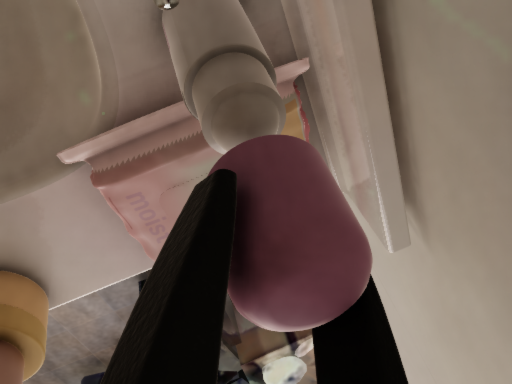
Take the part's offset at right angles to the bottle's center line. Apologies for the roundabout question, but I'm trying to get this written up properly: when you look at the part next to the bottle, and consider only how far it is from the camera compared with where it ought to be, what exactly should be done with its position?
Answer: Move it farther from the camera
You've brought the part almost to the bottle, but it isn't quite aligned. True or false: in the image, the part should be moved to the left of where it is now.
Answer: False
